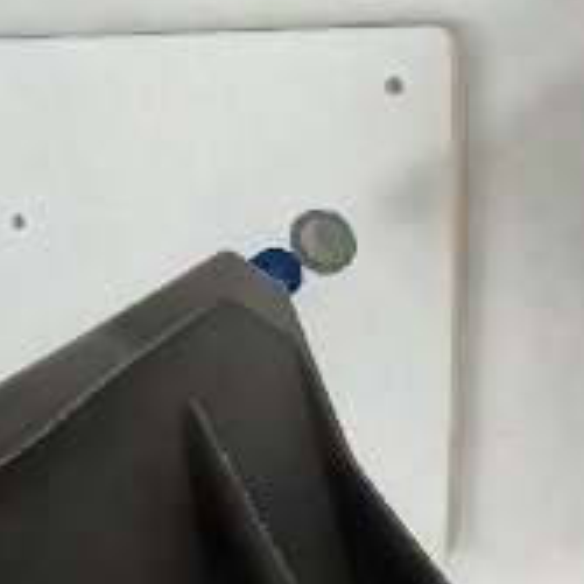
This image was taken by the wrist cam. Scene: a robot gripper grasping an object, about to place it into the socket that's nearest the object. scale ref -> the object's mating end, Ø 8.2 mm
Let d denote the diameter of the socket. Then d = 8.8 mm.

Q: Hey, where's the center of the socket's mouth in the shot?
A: x=322, y=242

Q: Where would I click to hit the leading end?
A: x=278, y=272

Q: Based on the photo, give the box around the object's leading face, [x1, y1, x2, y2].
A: [253, 246, 303, 298]

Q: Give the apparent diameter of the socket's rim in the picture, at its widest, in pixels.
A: 48

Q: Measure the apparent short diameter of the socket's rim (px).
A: 44

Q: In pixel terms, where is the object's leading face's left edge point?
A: x=252, y=269

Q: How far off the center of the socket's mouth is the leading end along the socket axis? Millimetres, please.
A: 28.8 mm

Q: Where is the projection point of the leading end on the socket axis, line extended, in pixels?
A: x=268, y=282

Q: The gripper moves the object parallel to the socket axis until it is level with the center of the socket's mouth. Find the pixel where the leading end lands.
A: x=330, y=233

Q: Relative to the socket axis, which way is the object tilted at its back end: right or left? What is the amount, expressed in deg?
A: Unclear from this view: probably between 33° left and 19° right. I'd look again from closer, or from another side.

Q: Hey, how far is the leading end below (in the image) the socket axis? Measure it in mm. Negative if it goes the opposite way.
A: -1.8

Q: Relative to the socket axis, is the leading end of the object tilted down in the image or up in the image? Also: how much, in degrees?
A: Hard to tell from this view: probably between 29° up and 22° down. A closer look or another angle would help.
